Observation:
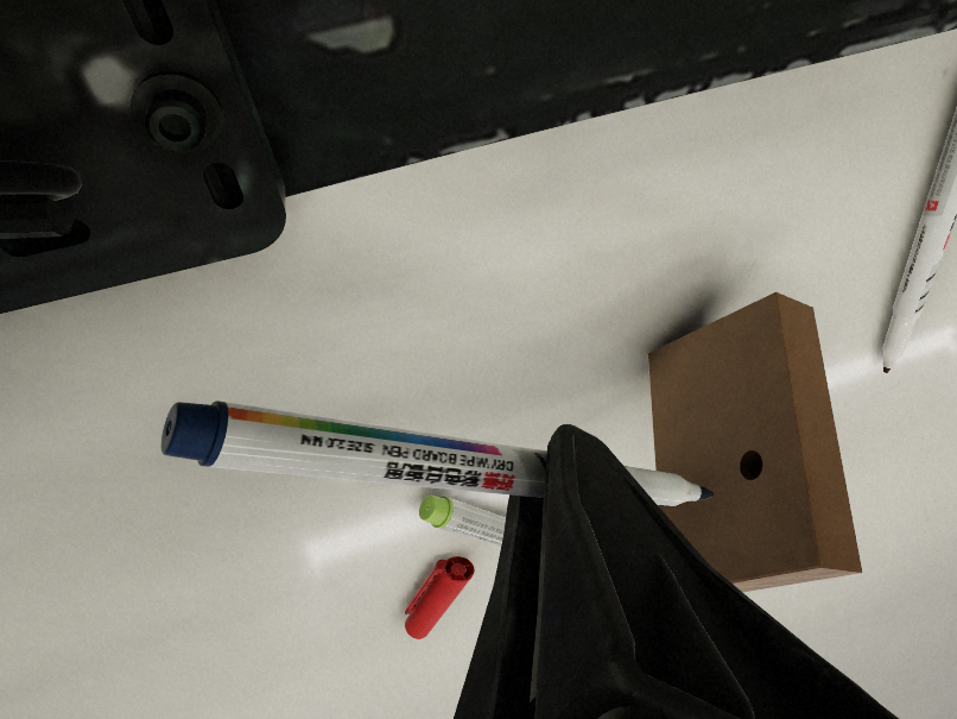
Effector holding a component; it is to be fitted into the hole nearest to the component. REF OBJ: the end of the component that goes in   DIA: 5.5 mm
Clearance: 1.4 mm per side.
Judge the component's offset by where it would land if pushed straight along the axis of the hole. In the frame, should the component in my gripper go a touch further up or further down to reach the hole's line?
up
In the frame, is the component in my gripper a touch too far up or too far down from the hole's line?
down
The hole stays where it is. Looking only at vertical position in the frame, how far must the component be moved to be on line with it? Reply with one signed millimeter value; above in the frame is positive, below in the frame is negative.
+9.8 mm
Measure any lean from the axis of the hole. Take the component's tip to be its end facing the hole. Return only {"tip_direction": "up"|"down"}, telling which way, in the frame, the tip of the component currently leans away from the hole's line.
{"tip_direction": "up"}
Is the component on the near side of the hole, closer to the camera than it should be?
Yes
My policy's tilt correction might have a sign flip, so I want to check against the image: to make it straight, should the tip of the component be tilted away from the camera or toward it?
The tip should be tilted toward the camera.
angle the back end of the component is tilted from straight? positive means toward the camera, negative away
+2.6°
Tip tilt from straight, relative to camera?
2.6° away from the camera.
